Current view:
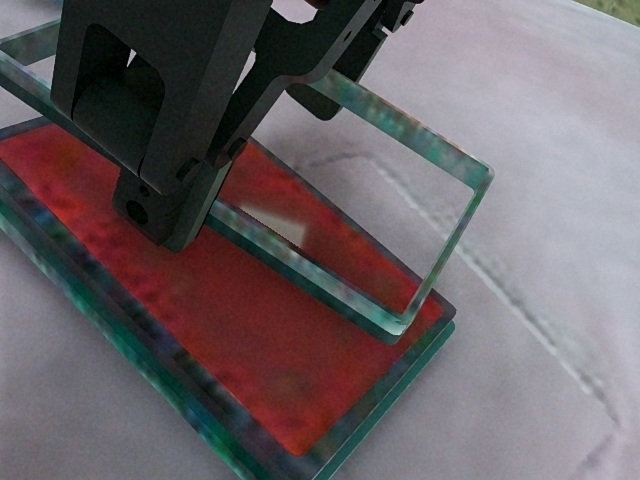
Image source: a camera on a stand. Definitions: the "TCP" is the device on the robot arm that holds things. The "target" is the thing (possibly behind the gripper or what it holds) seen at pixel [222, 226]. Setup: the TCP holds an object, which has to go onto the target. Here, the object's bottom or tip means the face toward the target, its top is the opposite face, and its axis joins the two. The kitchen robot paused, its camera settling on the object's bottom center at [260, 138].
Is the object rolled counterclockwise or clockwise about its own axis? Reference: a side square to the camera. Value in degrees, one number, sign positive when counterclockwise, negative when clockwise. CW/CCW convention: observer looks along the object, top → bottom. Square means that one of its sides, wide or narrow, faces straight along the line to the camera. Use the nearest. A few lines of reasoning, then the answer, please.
Across its bottom, its midline runs from [91, 31] to [445, 257]
Square to the camera, that would run from [39, 68] to [458, 201]
So it's rolled about 23° clockwise
=> -23
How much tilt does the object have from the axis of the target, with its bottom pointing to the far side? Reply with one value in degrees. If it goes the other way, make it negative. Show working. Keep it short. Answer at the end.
Bottom at [260, 138]
10 mm back along its center line: [267, 112]
If it were straight, that would be at [267, 111]
The difference has a component of 0.2 px to the near side
At about 2.08 px/mm, that's 0.2 / 2.08 = 0.1 mm
Its top leans asin(0.1 / 10) = 1° that way, so its bottom points to the far side
=> 1
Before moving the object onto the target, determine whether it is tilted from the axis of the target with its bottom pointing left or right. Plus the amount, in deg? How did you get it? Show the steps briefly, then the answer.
Bottom at [260, 138]
10 mm back along its center line: [267, 112]
If it were straight, that would be at [267, 111]
The difference has a component of 0.2 px right
At about 3.55 px/mm, that's 0.2 / 3.55 = 0.1 mm
Its top leans asin(0.1 / 10) = 1° that way, so its bottom points left
=> 1° left
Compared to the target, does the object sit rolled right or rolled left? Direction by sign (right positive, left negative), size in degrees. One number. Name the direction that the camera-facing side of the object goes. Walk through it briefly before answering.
Across its bottom, its midline runs from [91, 31] to [445, 257]
Matched to the target, that would run from [120, 21] to [428, 279]
So it's rolled about 10° right
=> 10
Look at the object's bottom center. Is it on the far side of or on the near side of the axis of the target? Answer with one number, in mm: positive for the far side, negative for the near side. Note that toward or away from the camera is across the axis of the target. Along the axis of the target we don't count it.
30.3
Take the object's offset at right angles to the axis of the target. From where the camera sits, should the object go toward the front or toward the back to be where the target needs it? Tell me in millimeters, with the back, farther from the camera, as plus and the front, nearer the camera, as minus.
-30.3 mm
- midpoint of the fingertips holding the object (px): [240, 158]
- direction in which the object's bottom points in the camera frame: [-0.30, 0.63, 0.72]
